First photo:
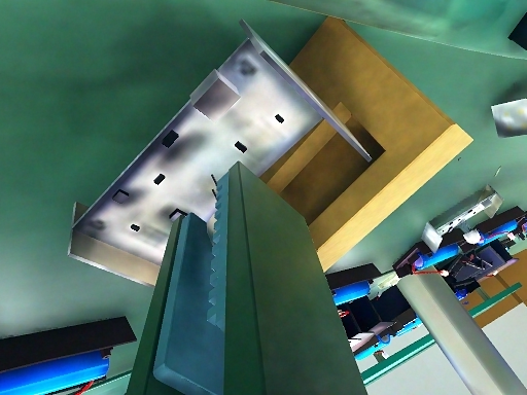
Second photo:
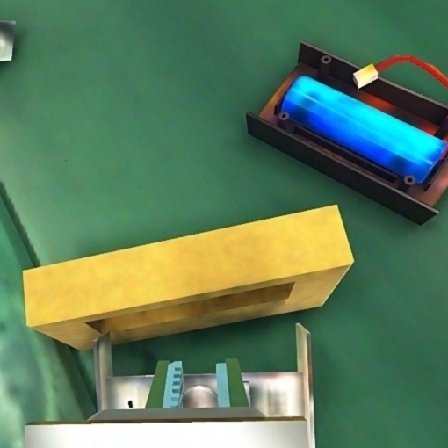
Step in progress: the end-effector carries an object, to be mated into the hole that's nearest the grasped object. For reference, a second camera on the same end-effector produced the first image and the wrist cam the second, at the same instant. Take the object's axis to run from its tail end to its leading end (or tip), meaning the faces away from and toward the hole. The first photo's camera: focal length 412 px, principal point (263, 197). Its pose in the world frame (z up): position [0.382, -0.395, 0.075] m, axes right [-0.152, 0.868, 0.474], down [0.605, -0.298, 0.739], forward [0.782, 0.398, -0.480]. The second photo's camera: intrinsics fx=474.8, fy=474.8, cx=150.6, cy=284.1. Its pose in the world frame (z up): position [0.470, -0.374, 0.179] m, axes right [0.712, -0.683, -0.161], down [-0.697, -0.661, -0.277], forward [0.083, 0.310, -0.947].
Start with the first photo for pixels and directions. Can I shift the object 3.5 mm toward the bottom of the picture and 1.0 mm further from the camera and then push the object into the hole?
Not yet. That move goes the wrong way. Swing the object's tail end 20° toward the bottom of the picture and 10° nearer to the camera, pivoting on its leading end. Move the object 3.5 mm toward the top of the picture and 1.0 mm further from the camera. Then push it straight in.
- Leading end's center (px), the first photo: (268, 215)
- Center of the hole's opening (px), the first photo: (284, 206)
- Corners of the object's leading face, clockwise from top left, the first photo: (190, 257), (342, 121), (372, 159), (198, 305)
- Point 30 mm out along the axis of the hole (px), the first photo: (218, 196)
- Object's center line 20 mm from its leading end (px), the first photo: (221, 185)
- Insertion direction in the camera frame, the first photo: [0.62, 0.10, 0.77]
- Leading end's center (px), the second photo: (199, 331)
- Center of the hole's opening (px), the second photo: (189, 310)
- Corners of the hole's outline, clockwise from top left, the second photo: (84, 322), (295, 281), (288, 298), (101, 334)
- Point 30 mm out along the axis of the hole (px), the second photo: (205, 396)
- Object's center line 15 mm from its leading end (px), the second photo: (201, 375)
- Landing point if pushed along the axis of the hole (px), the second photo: (194, 307)
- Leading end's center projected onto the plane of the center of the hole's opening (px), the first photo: (285, 217)
